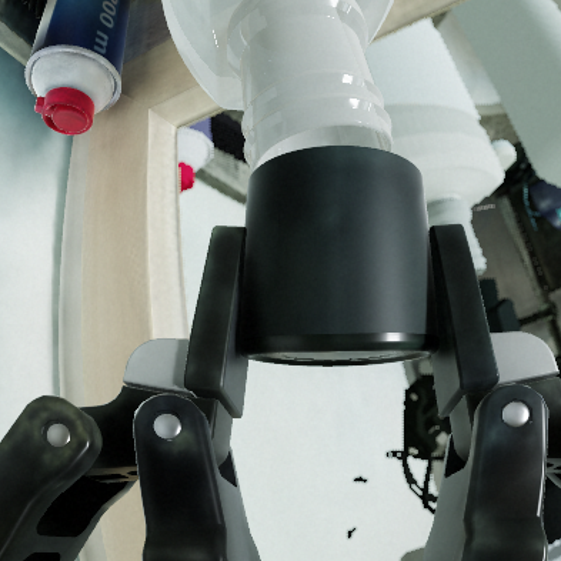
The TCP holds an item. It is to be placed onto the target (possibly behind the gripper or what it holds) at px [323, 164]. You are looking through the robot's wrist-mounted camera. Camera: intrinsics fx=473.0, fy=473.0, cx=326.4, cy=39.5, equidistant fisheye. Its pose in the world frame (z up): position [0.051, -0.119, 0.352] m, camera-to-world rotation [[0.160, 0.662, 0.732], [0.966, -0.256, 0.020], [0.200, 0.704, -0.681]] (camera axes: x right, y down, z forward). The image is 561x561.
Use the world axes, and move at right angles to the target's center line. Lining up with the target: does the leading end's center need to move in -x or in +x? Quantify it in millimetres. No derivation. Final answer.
-x, 4 mm
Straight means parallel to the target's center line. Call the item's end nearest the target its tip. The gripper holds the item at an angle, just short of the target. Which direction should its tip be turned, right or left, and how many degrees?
Left, 11 degrees
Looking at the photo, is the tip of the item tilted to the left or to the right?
To the right.
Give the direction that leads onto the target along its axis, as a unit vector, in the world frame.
[0.00, 0.00, -1.00]
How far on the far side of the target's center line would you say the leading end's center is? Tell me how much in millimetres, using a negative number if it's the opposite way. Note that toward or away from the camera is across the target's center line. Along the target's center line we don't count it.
4
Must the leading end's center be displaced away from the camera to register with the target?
No
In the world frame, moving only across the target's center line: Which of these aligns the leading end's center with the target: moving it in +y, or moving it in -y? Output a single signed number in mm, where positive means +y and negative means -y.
-1
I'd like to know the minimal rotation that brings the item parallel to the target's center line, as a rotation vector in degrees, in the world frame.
[-11, 2, 0]
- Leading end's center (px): (335, 188)
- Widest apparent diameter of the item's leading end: 174 px
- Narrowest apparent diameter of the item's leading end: 76 px
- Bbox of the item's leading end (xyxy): [248, 144, 422, 219]
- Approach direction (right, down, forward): [-0.20, -0.70, 0.68]
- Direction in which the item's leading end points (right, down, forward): [-0.01, -0.72, 0.69]
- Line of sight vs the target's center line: 62°
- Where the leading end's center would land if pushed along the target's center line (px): (331, 170)
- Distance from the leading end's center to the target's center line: 4 mm
